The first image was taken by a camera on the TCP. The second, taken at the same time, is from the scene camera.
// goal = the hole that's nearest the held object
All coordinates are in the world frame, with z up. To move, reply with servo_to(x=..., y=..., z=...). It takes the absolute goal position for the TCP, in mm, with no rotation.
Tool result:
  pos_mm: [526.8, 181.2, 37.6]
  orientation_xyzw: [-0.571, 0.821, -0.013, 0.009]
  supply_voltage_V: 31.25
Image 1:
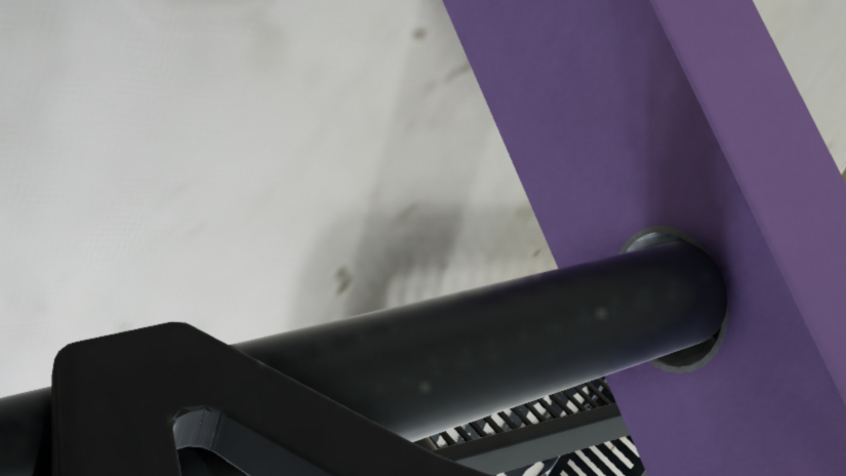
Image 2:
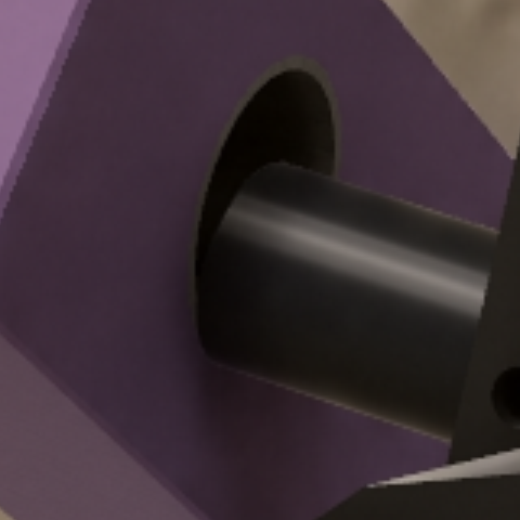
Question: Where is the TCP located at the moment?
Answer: [526.8, 181.2, 37.6]
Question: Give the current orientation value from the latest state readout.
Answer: [-0.571, 0.821, -0.013, 0.009]
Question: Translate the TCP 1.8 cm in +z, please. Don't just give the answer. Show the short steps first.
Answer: Now at [526.8, 181.2, 37.6]
Move by [0.0, 0.0, 18.0]
x: 526.8 + 0.0 = 526.8
y: 181.2 + 0.0 = 181.2
z: 37.6 + 18.0 = 55.6
So: servo_to(x=526.8, y=181.2, z=55.6)
